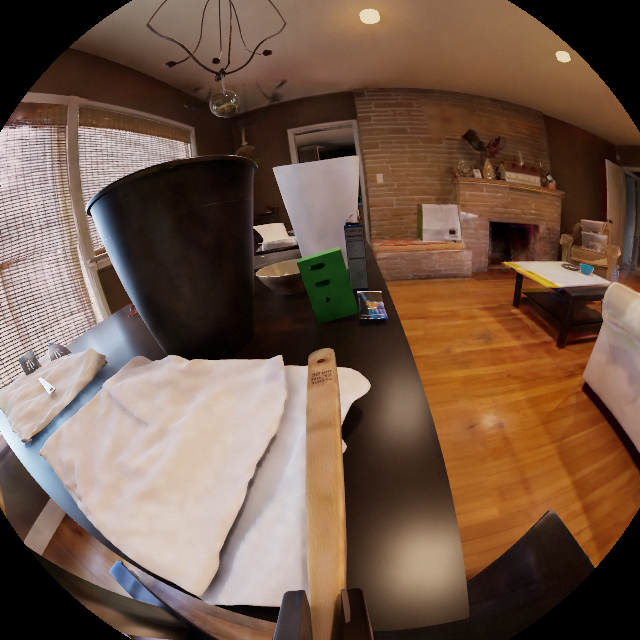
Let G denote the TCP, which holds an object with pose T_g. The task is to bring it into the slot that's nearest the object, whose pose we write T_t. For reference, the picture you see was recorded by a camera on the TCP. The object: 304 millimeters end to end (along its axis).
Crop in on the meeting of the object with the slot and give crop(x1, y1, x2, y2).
crop(200, 210, 400, 410)
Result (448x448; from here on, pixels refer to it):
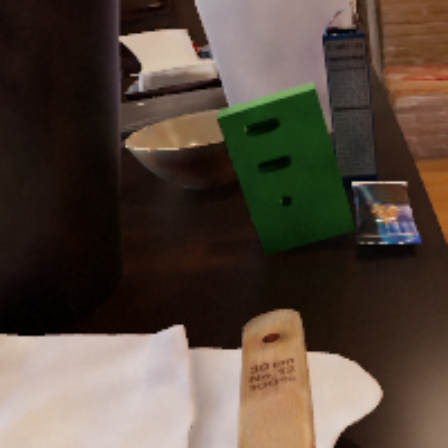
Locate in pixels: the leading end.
[272, 319]
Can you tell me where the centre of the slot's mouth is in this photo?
[274, 165]
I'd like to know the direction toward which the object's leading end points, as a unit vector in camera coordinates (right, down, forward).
[-0.01, -0.36, 0.93]
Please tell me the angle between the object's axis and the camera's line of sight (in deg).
28°
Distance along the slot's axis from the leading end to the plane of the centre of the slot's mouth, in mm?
Hard to tell at this size: about 176 to 218 mm. A closer look would help.
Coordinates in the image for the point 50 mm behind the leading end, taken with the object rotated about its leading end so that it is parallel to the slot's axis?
[274, 404]
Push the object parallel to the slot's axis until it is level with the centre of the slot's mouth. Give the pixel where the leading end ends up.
[268, 165]
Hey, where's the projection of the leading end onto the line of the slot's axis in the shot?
[283, 317]
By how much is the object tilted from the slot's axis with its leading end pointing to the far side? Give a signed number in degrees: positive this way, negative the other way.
4
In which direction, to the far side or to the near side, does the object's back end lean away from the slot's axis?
Near side
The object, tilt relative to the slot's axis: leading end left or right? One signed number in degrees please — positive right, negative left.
0
